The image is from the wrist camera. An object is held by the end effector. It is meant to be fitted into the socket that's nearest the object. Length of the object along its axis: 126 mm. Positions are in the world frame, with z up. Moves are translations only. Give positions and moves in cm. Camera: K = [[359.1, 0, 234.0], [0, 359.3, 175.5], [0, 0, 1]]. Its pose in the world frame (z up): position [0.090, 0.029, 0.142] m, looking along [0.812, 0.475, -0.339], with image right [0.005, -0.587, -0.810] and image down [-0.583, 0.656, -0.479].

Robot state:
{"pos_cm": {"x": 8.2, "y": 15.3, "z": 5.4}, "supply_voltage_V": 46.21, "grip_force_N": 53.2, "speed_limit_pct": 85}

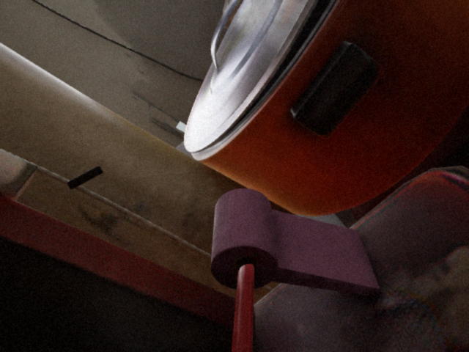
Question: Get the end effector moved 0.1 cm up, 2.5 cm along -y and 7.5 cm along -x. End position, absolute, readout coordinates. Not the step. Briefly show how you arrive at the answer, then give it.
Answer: Now at {"x": 8.2, "y": 15.3, "z": 5.4}
Move by {"x": -7.5, "y": -2.5, "z": 0.1}
x: 8.2 - 7.5 = 0.7
y: 15.3 - 2.5 = 12.8
z: 5.4 + 0.1 = 5.5
Final answer: {"x": 0.7, "y": 12.8, "z": 5.5}
